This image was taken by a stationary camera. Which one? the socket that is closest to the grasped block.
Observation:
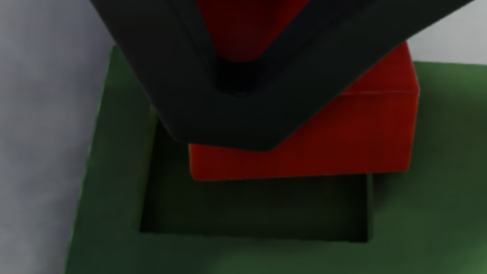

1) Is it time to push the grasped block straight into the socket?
Not yet. Twist the grasped block 8° clockwise, as seen from its top. Shift the grasped block 5 mm left and 6 mm closer to the camera. Then guide it straight in.
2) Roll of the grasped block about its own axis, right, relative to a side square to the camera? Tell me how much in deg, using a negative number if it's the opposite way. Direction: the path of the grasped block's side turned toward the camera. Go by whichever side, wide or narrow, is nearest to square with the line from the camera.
8
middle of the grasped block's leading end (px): (291, 105)
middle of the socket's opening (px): (258, 153)
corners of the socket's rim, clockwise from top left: (156, 74), (370, 85), (373, 243), (129, 231)
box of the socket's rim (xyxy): [129, 74, 373, 243]
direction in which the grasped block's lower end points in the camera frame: [-0.06, 0.75, 0.66]
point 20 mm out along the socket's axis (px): (261, 49)
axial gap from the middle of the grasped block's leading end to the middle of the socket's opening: 4 mm
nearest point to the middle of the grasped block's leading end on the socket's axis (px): (258, 133)
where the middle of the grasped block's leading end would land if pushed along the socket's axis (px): (289, 125)
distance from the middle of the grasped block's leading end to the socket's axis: 8 mm
